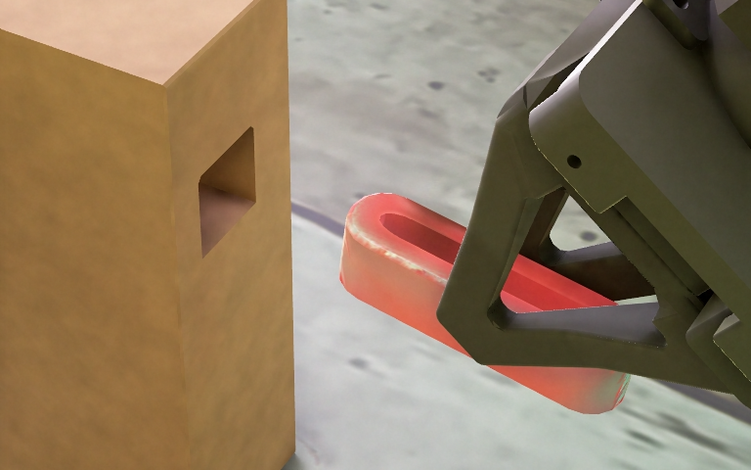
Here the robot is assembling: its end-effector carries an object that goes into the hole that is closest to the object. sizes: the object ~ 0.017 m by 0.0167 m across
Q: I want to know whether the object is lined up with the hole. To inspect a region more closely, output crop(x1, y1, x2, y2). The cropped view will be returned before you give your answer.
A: crop(140, 20, 540, 420)
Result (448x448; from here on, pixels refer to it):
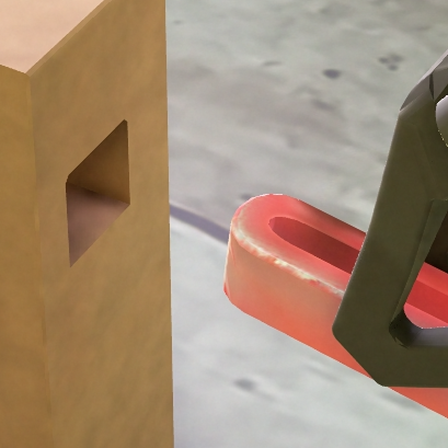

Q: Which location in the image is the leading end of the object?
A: (234, 235)

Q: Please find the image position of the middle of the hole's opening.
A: (98, 192)

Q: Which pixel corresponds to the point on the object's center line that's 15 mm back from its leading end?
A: (304, 270)

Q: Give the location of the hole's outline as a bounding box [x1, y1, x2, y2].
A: [65, 116, 130, 268]

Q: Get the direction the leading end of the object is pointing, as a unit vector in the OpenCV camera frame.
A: [-0.85, -0.44, 0.28]

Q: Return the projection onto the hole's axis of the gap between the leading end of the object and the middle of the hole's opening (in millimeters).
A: 30

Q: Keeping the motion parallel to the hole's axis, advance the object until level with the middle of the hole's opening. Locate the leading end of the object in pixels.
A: (97, 185)

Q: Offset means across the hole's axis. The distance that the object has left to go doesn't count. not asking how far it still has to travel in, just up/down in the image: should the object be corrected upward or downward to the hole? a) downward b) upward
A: a

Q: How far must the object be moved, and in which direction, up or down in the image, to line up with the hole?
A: 1 mm down

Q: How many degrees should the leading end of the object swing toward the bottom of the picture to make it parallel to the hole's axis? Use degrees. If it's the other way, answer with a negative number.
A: 7

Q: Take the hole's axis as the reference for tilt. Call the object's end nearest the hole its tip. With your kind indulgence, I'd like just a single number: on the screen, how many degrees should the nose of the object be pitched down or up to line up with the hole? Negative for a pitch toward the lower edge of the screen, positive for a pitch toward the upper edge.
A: -7°

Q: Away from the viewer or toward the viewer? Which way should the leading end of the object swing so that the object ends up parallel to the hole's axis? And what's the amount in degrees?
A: 5° away

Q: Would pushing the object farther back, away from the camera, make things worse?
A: No

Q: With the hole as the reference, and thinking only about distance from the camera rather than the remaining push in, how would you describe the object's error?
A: Closer to the camera than the target

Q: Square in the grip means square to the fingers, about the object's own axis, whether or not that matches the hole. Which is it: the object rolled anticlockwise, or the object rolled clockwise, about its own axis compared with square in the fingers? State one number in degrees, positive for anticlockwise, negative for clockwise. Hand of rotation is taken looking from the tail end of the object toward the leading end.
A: 4
